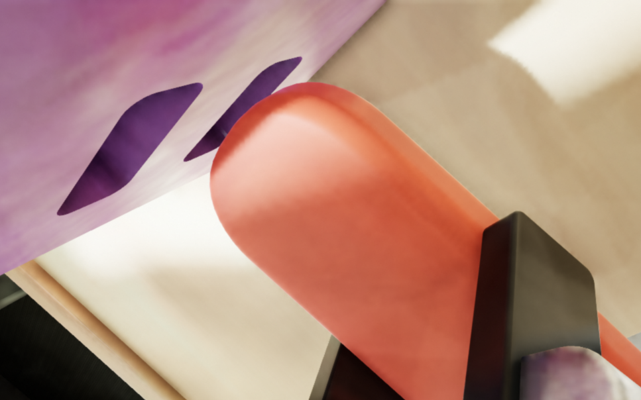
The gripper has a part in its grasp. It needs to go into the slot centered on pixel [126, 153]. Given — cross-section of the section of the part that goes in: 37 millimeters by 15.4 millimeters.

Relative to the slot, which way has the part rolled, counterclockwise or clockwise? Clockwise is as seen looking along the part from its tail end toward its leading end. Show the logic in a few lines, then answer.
Across its leading end, its midline runs from (216, 161) to (267, 86)
Matched to the slot, that would run from (218, 159) to (264, 87)
So it's rolled about 5° clockwise
So: Clockwise
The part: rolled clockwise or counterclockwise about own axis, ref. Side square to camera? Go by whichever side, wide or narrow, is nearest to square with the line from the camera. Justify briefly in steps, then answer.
Across its leading end, its midline runs from (216, 161) to (267, 86)
Square to the camera, that would run from (204, 165) to (275, 86)
So it's rolled about 33° counterclockwise
So: Counterclockwise
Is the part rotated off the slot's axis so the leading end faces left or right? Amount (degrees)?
Left, 10°
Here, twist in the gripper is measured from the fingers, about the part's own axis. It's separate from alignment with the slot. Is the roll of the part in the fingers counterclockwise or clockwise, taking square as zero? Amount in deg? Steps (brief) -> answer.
Across its leading end, its midline runs from (216, 161) to (267, 86)
Square in the fingers, that would run from (221, 157) to (261, 89)
So it's rolled about 11° clockwise
So: Clockwise, 11°
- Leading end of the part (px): (240, 126)
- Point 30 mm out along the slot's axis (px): (239, 283)
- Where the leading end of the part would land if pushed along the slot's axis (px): (210, 88)
